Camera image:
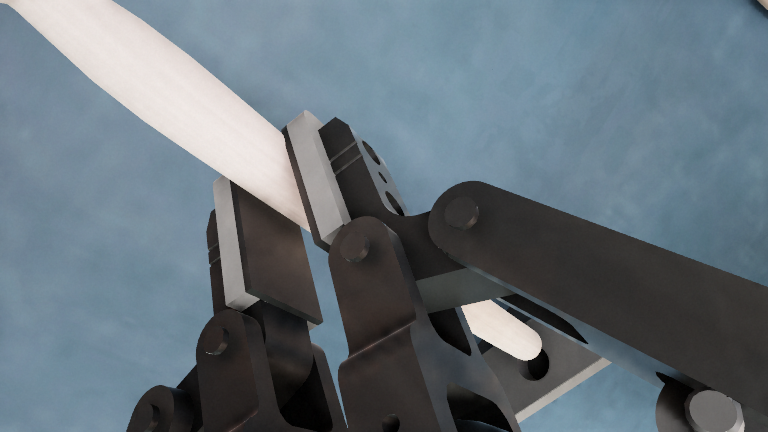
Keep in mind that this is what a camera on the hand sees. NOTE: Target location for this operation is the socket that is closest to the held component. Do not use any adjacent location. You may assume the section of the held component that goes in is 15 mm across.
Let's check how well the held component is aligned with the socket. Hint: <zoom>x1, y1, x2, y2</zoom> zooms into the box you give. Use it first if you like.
<zoom>460, 280, 590, 410</zoom>
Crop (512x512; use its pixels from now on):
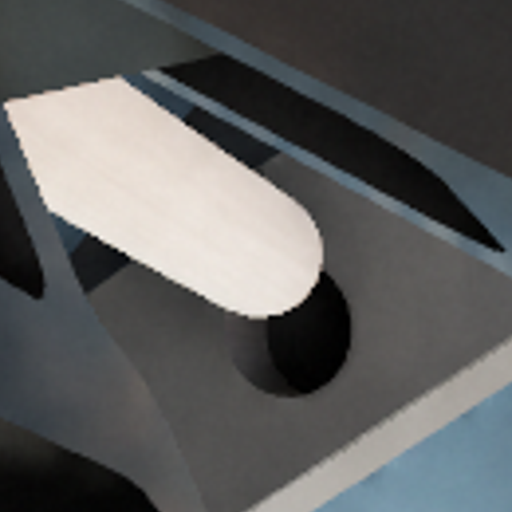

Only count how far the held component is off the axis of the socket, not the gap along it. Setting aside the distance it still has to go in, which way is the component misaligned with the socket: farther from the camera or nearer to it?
Farther

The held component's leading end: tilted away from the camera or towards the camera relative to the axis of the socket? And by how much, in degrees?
away, 5°

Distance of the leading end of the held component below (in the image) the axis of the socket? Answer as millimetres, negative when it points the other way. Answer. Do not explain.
-7.3

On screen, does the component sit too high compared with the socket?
Yes

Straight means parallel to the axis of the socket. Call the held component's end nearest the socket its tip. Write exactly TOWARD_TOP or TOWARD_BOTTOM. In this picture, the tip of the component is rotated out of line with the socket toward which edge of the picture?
TOWARD_BOTTOM

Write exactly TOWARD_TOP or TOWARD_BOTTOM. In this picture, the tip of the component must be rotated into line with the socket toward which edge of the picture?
TOWARD_TOP

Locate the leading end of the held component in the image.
(266, 257)

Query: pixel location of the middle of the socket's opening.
(285, 326)

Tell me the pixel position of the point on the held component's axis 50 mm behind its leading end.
(97, 136)

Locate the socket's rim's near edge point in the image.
(351, 338)

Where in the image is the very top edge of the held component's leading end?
(276, 199)

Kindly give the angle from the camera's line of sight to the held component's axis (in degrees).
23°

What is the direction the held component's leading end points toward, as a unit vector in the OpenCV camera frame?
[0.54, 0.42, 0.73]

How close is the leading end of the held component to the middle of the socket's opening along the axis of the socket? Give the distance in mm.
2.5 mm

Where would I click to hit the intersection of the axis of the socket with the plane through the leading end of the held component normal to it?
(276, 324)

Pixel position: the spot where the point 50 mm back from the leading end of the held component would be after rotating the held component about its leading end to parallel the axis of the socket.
(42, 211)

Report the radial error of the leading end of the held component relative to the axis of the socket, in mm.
7.6 mm
